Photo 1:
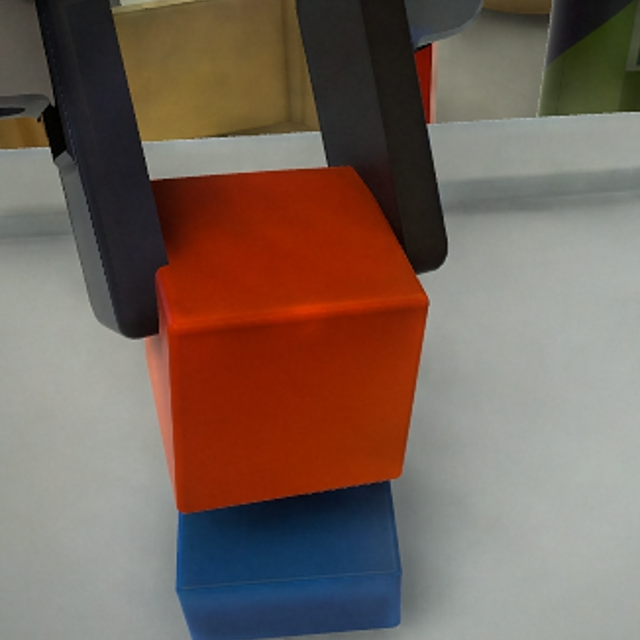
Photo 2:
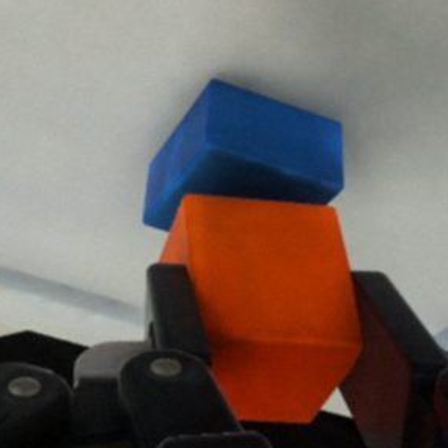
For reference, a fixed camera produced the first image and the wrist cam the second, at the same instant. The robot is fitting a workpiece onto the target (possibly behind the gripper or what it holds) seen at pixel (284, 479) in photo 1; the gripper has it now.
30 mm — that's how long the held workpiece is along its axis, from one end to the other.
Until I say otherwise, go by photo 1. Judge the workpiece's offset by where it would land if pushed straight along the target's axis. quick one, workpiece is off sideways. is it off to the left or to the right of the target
to the left

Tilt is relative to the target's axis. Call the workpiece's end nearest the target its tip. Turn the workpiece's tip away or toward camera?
away

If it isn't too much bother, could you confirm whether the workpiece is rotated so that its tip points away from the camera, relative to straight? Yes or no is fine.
No

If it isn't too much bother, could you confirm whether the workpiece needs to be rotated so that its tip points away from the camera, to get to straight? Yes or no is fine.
Yes

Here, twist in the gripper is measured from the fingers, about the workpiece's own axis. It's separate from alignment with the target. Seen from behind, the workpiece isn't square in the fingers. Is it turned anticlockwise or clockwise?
clockwise

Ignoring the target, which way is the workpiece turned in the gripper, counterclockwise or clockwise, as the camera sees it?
It's turned clockwise in the gripper.

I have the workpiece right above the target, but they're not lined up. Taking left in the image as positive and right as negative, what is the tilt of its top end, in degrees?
-7°

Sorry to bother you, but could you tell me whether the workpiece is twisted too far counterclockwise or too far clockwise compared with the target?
Counterclockwise

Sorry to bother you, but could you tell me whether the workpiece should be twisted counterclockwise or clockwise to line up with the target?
Clockwise

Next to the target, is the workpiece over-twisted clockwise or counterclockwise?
counterclockwise

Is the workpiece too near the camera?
No

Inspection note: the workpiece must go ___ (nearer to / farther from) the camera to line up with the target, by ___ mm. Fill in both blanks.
Nearer to, 3 mm

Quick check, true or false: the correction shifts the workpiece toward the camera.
True
